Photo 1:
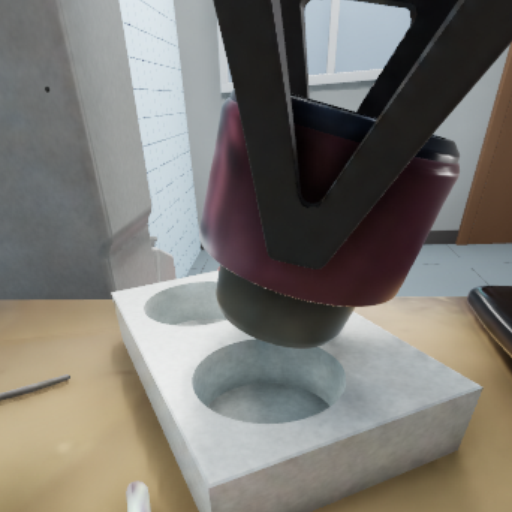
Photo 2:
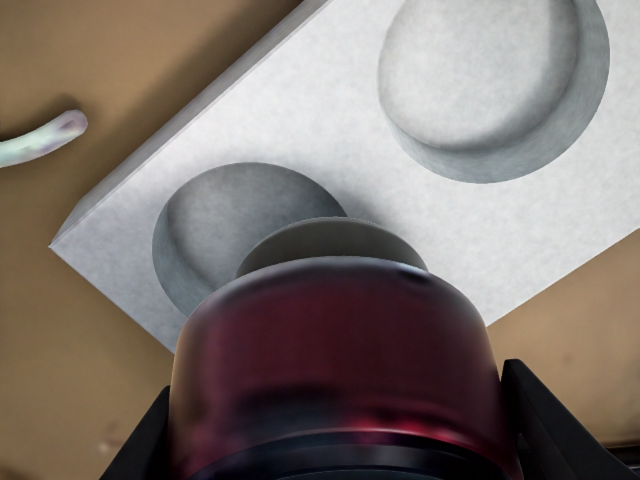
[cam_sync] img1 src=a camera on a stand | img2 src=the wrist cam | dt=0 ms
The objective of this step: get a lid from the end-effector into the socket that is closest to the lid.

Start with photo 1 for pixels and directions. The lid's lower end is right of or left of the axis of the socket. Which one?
right

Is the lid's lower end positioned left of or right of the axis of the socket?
right

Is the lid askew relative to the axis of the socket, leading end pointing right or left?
left

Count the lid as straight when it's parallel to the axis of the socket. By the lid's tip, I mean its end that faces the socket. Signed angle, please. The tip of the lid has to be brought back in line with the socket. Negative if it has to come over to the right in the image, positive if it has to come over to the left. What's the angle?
-16°

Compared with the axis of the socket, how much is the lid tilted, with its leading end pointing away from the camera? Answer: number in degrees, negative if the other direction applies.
+2

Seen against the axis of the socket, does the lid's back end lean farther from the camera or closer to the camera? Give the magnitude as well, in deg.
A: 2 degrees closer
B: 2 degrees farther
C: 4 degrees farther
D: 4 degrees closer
A

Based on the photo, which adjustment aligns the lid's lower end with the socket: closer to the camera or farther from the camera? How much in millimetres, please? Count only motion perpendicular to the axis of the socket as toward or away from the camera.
19 mm closer

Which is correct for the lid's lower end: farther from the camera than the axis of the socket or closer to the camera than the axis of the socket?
farther
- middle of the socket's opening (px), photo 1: (267, 374)
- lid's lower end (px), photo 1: (276, 315)
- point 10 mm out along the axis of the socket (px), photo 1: (267, 350)
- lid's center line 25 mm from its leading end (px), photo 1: (298, 251)
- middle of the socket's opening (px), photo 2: (255, 258)
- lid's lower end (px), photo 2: (331, 282)
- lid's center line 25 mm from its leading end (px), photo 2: (336, 364)
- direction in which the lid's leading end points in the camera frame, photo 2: [-0.04, -0.70, 0.72]
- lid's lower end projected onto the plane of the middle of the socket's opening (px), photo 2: (329, 255)
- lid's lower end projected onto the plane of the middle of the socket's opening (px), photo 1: (276, 347)
